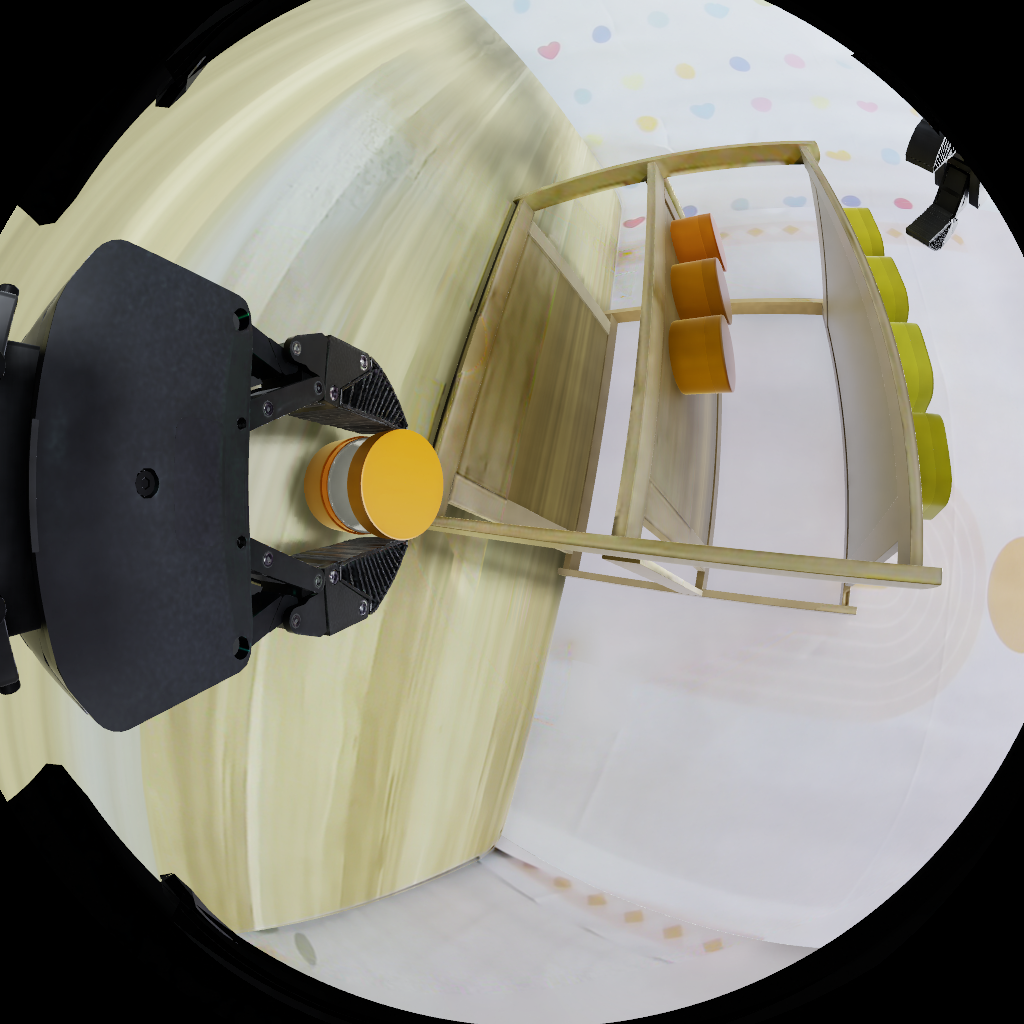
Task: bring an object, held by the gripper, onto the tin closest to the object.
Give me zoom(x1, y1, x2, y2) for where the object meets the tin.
zoom(290, 410, 460, 580)
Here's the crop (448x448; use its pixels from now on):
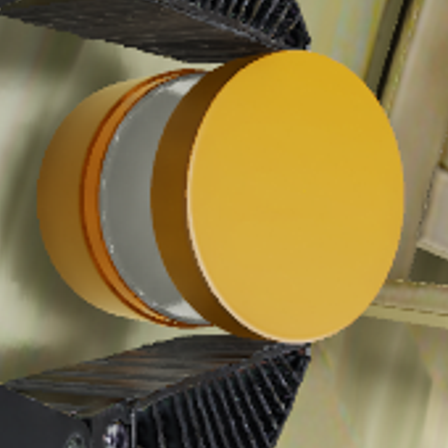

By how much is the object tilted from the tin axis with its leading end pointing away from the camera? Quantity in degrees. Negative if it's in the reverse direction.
-6

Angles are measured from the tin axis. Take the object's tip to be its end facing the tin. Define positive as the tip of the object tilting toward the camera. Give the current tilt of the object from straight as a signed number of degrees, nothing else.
6

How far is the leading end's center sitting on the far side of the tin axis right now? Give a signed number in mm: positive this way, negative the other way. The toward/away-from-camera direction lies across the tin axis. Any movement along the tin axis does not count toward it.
+2.1

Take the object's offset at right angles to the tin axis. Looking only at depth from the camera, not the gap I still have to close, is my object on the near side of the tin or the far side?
It's on the far side.

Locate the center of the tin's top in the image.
[211, 198]

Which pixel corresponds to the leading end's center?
[266, 197]

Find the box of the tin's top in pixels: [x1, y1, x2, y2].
[96, 71, 312, 327]

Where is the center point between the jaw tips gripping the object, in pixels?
[253, 197]

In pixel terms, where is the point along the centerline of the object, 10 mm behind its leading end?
[302, 196]

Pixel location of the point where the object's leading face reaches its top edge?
[268, 56]

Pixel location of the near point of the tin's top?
[95, 199]

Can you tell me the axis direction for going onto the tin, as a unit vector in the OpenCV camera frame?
[-0.78, -0.05, 0.63]

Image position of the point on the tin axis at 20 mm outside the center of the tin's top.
[267, 198]

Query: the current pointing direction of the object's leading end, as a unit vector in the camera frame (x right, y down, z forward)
[-0.84, -0.03, 0.55]

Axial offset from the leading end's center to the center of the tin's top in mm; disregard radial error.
16.5 mm

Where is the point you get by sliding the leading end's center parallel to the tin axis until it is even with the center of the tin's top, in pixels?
[220, 197]

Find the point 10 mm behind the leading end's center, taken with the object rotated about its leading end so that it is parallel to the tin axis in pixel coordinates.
[298, 197]

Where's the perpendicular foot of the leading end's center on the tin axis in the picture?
[257, 198]
